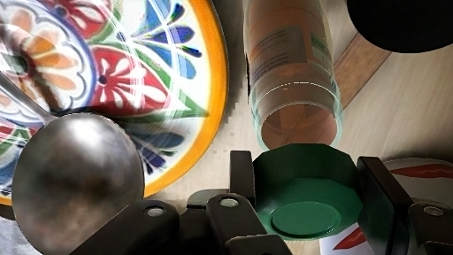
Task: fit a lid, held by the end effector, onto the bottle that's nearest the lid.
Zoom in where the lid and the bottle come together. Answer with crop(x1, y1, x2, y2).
crop(210, 40, 420, 250)
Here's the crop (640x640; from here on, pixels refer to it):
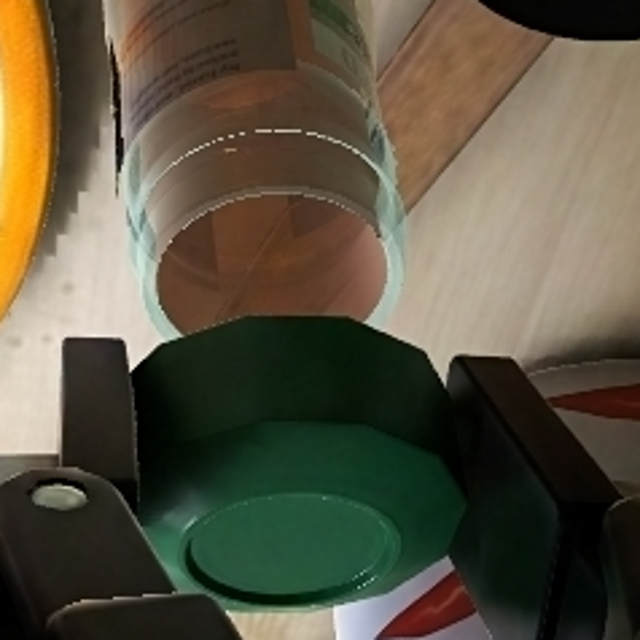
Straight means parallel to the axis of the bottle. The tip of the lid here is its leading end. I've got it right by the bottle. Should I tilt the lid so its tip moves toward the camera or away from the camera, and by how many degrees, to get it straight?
Tip away from the camera, 5.4°
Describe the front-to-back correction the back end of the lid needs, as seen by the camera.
Leaning toward the camera
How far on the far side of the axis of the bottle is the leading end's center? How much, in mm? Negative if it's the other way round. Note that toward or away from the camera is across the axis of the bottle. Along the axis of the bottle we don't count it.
-2
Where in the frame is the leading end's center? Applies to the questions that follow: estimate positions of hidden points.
(274, 423)
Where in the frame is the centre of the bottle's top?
(271, 286)
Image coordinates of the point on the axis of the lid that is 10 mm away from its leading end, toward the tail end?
(282, 495)
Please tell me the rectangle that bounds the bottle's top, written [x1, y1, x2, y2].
[139, 182, 405, 376]
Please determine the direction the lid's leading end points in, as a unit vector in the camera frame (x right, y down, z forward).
[0.02, -0.74, 0.67]
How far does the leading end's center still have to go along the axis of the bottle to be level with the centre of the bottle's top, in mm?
25 mm
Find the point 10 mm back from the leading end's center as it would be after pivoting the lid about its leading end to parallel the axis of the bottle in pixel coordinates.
(282, 490)
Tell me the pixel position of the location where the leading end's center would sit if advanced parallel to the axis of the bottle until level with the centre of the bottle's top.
(257, 278)
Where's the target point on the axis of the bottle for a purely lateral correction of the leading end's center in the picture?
(290, 431)
